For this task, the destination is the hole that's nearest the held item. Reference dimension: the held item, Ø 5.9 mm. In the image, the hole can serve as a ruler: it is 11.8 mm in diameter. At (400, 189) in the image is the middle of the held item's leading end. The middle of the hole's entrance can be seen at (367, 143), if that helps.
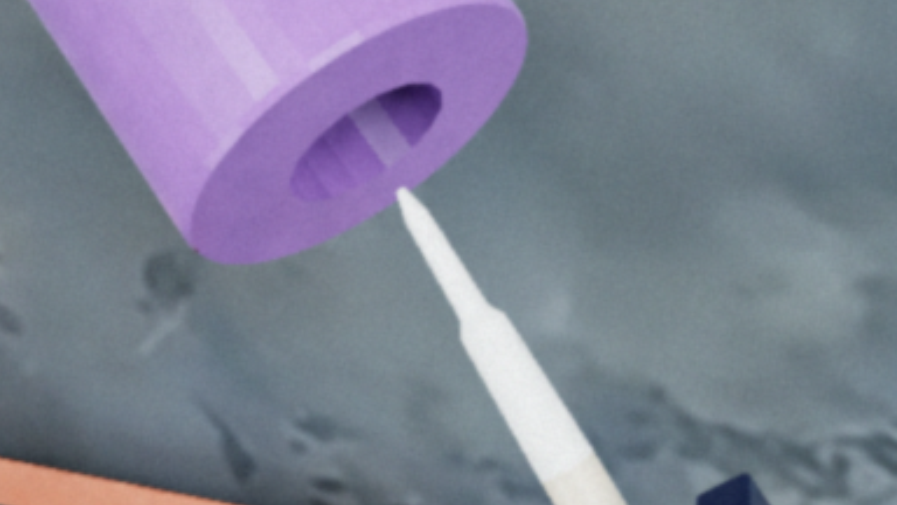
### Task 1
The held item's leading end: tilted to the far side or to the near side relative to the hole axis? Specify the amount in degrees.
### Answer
Near side, 11 degrees
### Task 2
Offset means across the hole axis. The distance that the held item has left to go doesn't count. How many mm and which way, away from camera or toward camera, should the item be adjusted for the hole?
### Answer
3 mm away from the camera.
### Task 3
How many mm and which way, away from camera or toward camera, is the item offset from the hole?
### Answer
3 mm toward the camera.
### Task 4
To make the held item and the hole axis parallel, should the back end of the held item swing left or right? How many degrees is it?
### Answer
Right, 5 degrees
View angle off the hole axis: 68 degrees
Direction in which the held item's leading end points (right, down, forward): [-0.52, -0.86, 0.03]
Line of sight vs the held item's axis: 82 degrees
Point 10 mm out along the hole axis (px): (453, 263)
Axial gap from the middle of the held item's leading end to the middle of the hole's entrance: 5 mm
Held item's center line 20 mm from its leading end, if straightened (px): (590, 453)
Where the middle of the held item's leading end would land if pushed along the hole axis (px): (356, 128)
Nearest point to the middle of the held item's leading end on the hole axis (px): (409, 202)
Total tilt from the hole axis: 11 degrees
